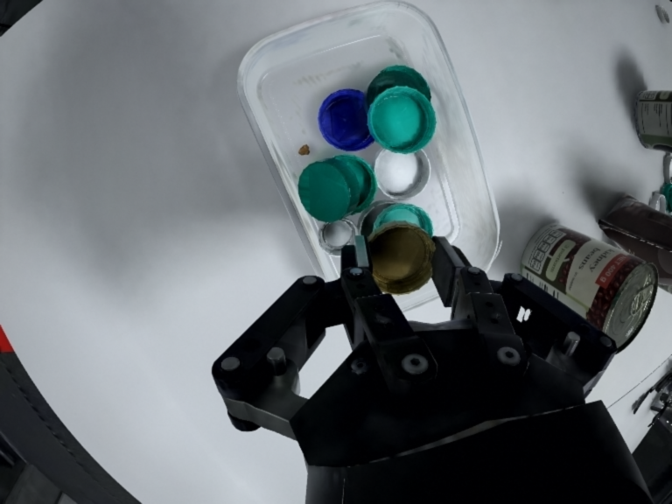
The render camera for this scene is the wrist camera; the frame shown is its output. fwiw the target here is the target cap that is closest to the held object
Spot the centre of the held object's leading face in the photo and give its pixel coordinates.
(397, 253)

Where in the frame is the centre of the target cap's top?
(405, 235)

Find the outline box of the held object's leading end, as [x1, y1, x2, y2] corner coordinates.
[362, 219, 431, 285]

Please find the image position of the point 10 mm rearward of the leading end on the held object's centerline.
(400, 260)

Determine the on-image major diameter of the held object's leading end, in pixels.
71

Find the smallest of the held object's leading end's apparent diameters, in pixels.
64

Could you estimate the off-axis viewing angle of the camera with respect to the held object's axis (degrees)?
24

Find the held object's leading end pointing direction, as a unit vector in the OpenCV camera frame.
[0.03, -0.37, 0.93]

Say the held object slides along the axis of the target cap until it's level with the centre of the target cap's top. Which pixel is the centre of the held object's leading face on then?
(384, 238)

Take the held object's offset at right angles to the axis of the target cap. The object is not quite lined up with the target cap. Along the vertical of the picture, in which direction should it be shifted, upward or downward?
Upward

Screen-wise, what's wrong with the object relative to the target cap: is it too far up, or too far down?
It's too far down on the screen.

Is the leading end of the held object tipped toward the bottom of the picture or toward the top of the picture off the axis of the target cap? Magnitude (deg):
3° up

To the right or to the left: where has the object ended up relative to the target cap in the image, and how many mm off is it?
To the left, 14 mm

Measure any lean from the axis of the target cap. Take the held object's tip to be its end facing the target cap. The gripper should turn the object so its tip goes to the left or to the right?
So the tip goes to the left.

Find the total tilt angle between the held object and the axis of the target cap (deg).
8
